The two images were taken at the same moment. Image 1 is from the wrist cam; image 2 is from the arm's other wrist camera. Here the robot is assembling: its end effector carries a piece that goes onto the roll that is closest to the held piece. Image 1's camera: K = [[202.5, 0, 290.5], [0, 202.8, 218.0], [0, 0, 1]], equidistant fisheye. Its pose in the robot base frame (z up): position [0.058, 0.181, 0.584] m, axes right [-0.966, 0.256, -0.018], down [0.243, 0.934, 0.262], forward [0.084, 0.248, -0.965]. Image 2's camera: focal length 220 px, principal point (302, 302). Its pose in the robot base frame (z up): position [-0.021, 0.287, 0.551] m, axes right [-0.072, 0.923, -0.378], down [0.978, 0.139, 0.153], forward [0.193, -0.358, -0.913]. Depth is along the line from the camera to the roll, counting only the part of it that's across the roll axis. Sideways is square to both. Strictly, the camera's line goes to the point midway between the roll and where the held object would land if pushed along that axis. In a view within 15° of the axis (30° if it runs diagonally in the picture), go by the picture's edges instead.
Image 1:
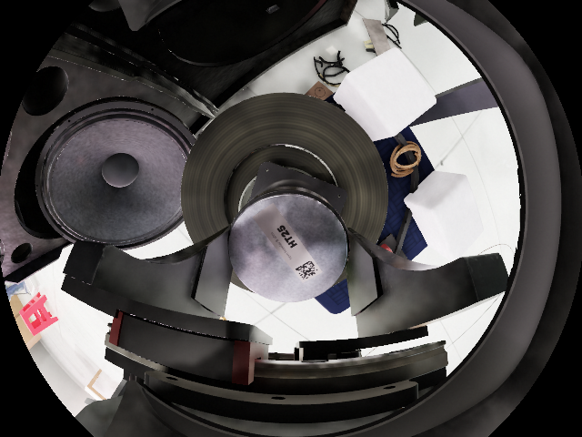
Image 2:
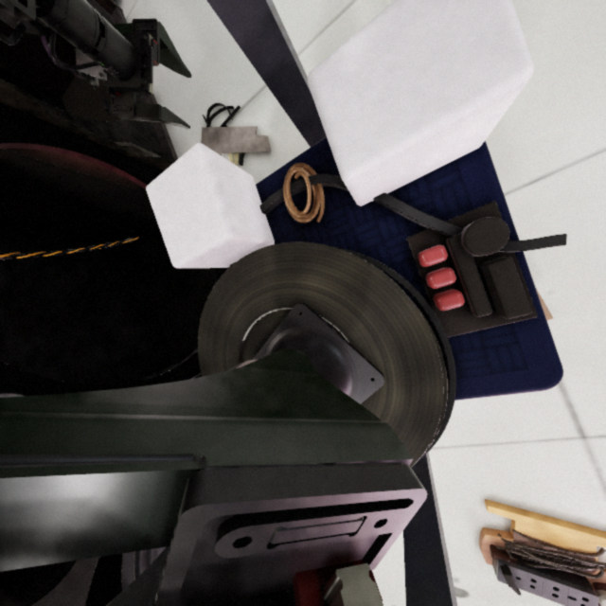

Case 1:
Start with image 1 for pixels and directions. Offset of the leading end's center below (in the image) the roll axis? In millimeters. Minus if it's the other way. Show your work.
Leading end at (291, 216), roll at (281, 204)
Gap along the axis ≈ 1.3 mm
Pushed straight on, it lands at (291, 216)
Its miss has a component of 11.9 px down in the image
Scale that way ≈ 0.95 px/mm
Offset = 11.9 / 0.95 = 12.5 mm
So: 12.5

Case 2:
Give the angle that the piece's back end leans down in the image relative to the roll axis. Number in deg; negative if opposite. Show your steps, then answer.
Leading end at (291, 216)
50 mm back along its center line: (289, 234)
If it were straight, that would be at (289, 233)
The difference has a component of 1.3 px down in the image
At about 1.19 px/mm, that's 1.3 / 1.19 = 1.1 mm
Its back end leans asin(1.1 / 50) = 1° that way, so its leading end points up in the image
So: 1

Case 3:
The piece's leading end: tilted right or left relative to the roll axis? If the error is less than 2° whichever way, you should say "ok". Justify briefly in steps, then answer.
Leading end at (291, 216)
50 mm back along its center line: (289, 234)
If it were straight, that would be at (289, 233)
The difference has a component of 0.5 px left
At about 1.27 px/mm, that's 0.5 / 1.27 = 0.4 mm
Its back end leans asin(0.4 / 50) = 0° that way
So: ok

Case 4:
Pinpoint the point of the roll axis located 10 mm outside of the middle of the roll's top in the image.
(280, 206)

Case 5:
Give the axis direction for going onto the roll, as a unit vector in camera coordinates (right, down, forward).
[0.02, -0.26, 0.97]

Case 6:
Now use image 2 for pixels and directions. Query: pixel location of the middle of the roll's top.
(293, 374)

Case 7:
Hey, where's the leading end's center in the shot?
(309, 372)

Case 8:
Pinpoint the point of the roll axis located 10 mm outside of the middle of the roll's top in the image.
(289, 379)

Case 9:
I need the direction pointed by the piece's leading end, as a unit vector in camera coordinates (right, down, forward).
[0.36, -0.17, 0.92]

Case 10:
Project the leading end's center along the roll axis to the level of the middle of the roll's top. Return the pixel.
(309, 371)
